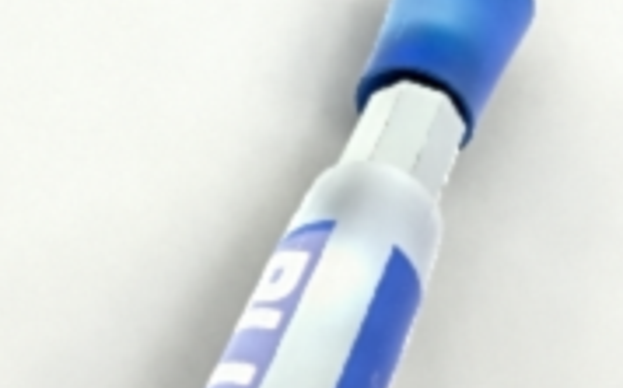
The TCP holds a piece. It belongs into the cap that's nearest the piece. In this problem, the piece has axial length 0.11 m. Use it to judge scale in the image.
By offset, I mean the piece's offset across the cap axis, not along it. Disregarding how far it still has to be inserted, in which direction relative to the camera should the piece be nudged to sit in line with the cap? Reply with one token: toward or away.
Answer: away
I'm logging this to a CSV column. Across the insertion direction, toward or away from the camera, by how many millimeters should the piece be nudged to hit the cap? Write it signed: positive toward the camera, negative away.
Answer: -2
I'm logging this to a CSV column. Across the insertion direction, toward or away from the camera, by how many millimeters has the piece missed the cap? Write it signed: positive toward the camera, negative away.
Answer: 2
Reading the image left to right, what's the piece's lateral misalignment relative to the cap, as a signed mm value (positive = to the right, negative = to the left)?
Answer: +1 mm
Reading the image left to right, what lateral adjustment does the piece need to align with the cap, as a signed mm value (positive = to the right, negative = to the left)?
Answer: -1 mm
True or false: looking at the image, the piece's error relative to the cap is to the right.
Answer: True
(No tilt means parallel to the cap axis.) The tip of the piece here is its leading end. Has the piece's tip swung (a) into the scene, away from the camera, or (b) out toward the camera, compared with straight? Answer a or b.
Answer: a
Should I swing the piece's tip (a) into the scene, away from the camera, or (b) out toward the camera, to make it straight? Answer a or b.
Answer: b
